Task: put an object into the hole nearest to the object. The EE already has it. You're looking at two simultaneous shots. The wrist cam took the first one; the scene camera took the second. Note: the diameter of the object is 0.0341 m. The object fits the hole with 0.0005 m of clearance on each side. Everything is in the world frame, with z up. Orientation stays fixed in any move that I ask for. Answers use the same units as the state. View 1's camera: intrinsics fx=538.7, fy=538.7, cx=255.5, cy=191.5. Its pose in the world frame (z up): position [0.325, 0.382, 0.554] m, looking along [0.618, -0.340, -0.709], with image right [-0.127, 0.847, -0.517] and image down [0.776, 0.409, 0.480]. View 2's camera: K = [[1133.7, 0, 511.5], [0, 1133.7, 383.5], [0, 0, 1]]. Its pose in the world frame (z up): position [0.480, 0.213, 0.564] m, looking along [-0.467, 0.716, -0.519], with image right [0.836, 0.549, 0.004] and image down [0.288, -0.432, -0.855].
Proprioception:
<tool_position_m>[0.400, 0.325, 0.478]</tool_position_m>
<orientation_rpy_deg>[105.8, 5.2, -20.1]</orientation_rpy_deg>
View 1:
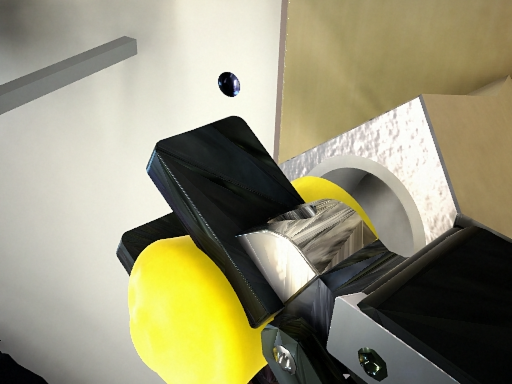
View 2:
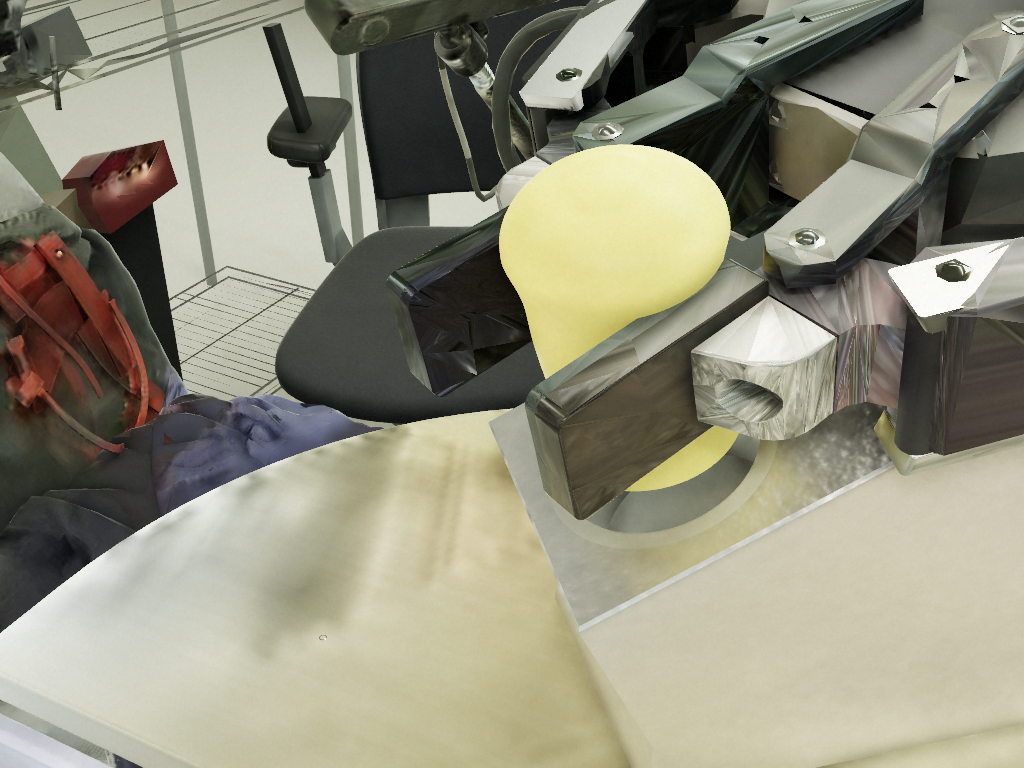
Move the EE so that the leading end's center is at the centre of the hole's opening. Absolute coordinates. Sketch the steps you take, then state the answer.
Now at [0.400, 0.325, 0.478]
Move by [0.003, 0.003, -0.009]
x: 0.400 + 0.003 = 0.403
y: 0.325 + 0.003 = 0.328
z: 0.478 - 0.009 = 0.469
Answer: [0.403, 0.328, 0.469]
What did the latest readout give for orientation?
[105.8, 5.2, -20.1]
